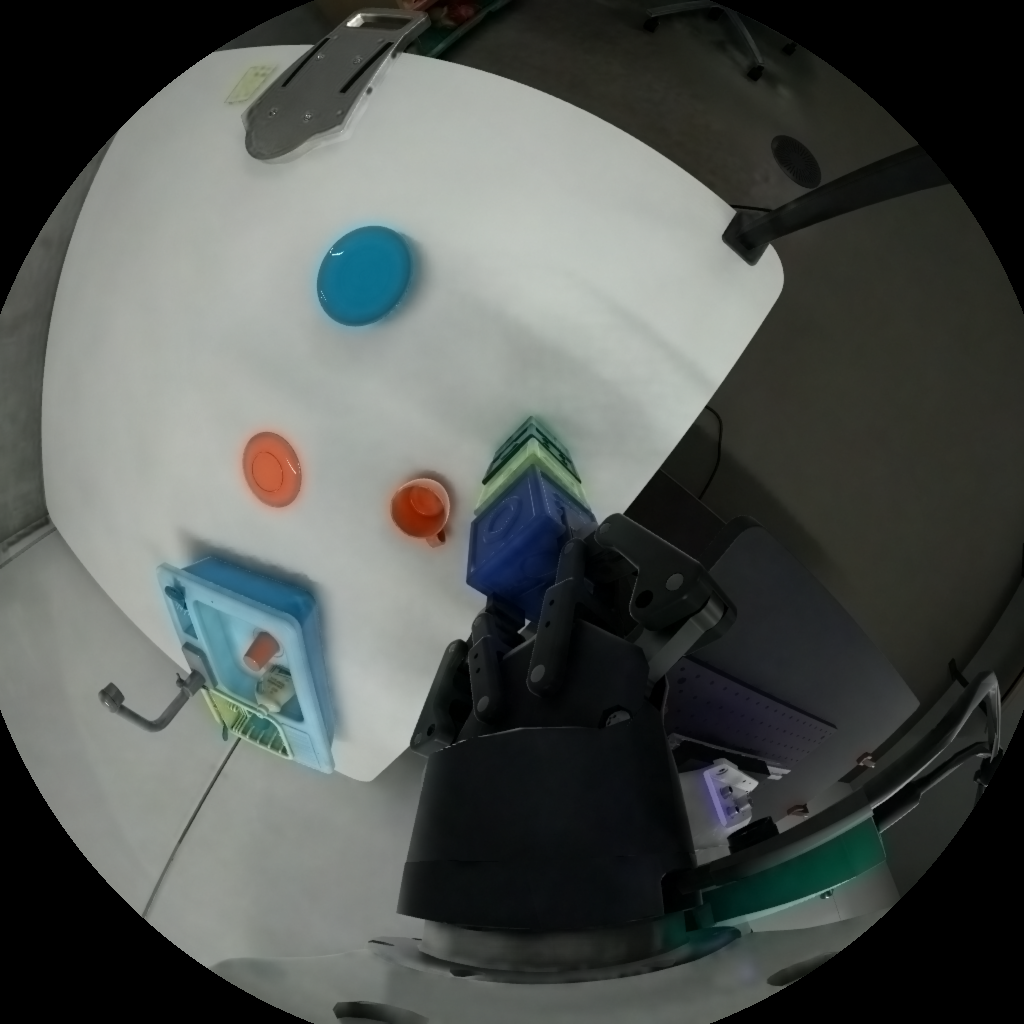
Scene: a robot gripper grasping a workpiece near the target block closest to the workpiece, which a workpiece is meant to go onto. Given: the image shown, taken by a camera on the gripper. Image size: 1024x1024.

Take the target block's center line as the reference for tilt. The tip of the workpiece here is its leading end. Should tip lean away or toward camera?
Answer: away

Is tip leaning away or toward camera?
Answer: toward

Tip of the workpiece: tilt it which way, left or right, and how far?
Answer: 5° to the right

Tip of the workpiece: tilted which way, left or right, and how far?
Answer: 5° to the left

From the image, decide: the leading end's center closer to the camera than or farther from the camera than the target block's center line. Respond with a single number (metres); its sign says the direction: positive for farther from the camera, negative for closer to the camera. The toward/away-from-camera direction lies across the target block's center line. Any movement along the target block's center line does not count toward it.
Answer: -0.0003

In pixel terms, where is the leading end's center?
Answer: (533, 518)

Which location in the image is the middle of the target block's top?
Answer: (532, 513)

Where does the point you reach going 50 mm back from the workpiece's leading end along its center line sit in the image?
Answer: (542, 574)

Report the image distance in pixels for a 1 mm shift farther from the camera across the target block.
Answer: 1.5

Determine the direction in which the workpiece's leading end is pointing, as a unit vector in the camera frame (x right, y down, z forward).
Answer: [-0.04, -0.53, 0.84]

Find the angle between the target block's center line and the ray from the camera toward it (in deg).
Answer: 22°

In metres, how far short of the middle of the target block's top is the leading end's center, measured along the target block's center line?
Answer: 0.0090 m

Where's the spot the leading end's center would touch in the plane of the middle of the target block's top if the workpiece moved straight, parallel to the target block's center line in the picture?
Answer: (533, 512)

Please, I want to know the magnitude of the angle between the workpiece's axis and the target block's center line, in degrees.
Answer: 11°
